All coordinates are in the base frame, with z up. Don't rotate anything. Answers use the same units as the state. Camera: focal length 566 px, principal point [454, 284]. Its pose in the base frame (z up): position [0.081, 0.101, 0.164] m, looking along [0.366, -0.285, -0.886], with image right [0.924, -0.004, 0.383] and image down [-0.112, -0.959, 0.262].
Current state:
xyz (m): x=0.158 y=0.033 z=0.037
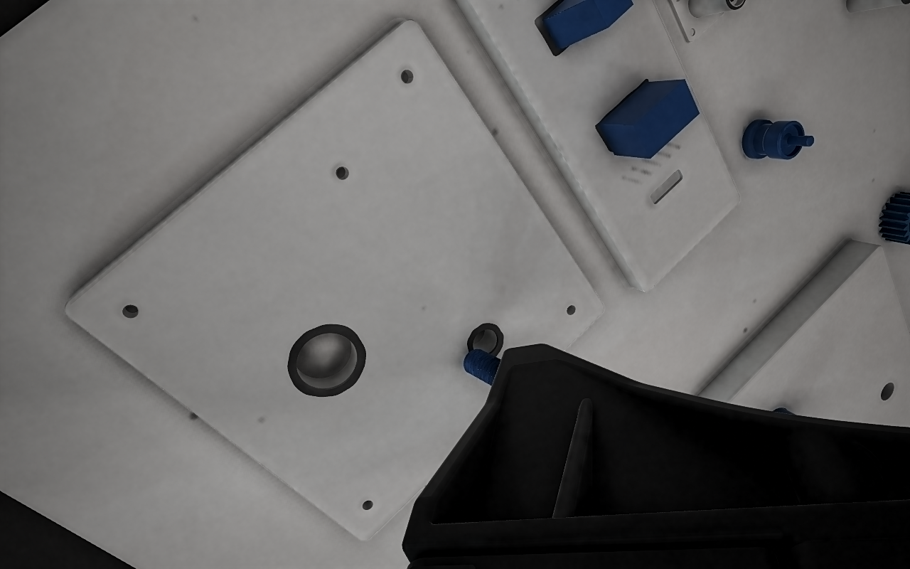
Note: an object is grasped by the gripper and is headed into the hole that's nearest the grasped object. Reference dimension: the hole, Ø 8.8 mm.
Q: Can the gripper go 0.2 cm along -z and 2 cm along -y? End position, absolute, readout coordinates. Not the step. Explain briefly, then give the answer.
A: Now at x=0.158 y=0.033 z=0.037
Move by x=0.000 y=-0.020 z=-0.002
x: 0.158 + 0.000 = 0.158
y: 0.033 - 0.020 = 0.013
z: 0.037 - 0.002 = 0.035
Answer: x=0.158 y=0.013 z=0.035
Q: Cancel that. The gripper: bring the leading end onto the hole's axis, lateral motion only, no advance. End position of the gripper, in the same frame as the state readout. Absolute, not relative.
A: x=0.164 y=0.037 z=0.037
